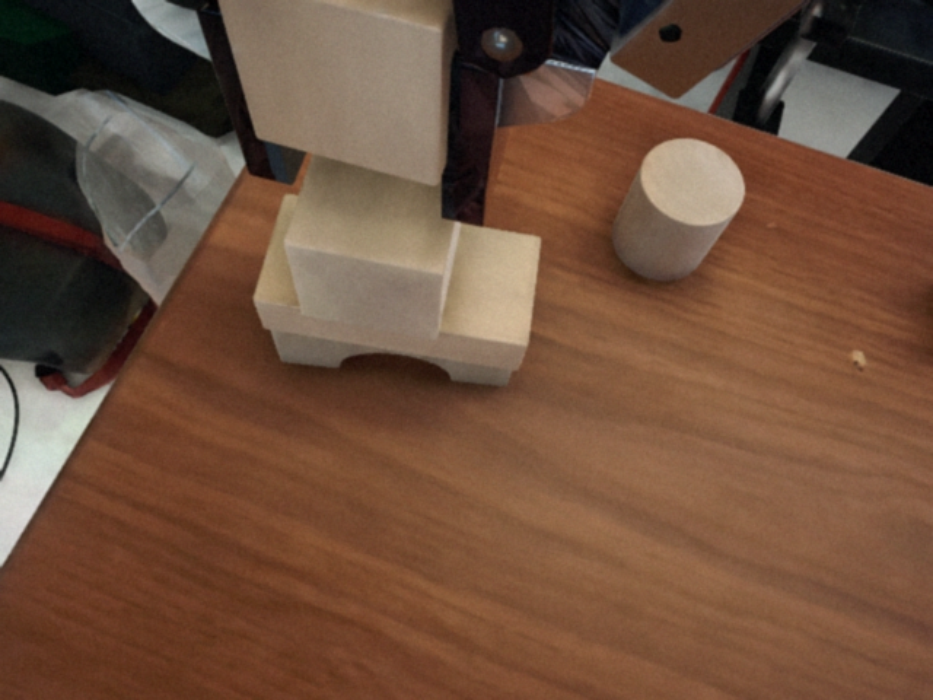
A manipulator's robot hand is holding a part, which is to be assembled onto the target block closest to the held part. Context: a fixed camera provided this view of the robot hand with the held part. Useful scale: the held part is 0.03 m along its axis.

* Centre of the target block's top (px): (380, 192)
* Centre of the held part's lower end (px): (375, 96)
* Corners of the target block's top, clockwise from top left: (322, 116), (472, 145), (444, 275), (281, 243)
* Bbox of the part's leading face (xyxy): [254, 13, 487, 189]
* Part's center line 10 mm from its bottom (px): (372, 47)
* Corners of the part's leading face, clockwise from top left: (321, 13), (487, 56), (437, 189), (254, 140)
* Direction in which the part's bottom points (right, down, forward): [-0.06, 0.43, 0.90]
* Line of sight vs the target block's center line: 35.8°
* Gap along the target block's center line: 23 mm
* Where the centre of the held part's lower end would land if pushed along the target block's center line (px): (379, 185)
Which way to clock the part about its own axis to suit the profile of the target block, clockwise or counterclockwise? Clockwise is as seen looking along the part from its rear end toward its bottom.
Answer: Counterclockwise
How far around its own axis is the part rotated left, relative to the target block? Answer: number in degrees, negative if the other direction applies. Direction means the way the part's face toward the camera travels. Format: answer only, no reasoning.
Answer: 6.1
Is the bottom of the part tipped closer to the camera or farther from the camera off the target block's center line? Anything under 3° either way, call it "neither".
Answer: neither
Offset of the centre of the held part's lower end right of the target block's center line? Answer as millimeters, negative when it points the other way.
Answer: 0
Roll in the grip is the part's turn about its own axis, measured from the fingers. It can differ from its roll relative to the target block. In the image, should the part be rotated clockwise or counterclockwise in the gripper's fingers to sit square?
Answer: counterclockwise
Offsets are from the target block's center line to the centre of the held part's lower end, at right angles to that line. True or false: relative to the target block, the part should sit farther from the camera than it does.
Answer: False
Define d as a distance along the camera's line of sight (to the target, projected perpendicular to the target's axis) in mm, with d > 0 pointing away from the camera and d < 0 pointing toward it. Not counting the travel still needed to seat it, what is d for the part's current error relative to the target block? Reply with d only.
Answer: 2
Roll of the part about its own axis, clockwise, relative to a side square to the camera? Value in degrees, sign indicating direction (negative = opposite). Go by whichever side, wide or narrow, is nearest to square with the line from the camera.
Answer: 21.8
